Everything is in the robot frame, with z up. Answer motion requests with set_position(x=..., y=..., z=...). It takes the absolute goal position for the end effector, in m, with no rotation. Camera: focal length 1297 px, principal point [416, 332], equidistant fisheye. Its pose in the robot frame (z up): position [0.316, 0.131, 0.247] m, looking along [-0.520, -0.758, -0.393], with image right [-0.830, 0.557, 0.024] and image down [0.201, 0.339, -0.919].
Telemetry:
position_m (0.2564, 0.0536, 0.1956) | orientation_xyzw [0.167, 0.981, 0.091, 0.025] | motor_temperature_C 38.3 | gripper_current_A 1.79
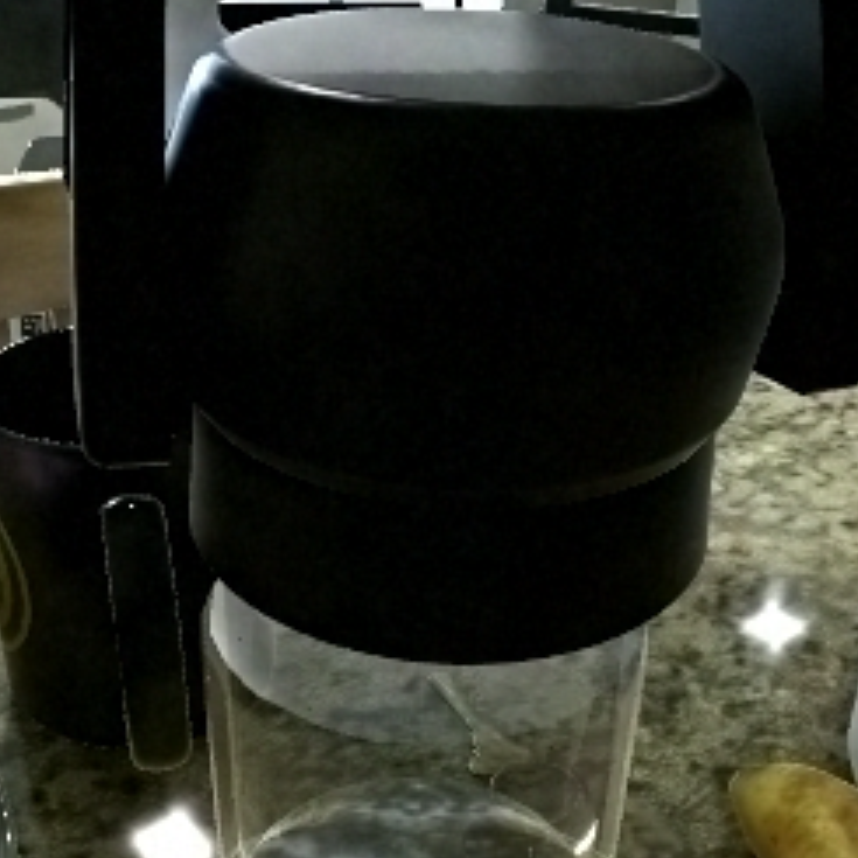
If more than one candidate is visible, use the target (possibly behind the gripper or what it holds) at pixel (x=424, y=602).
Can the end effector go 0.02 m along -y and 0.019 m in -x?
set_position(x=0.2374, y=0.0336, z=0.1956)
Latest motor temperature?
38.3 C
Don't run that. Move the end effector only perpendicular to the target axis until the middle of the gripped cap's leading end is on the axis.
set_position(x=0.2567, y=0.0506, z=0.1956)
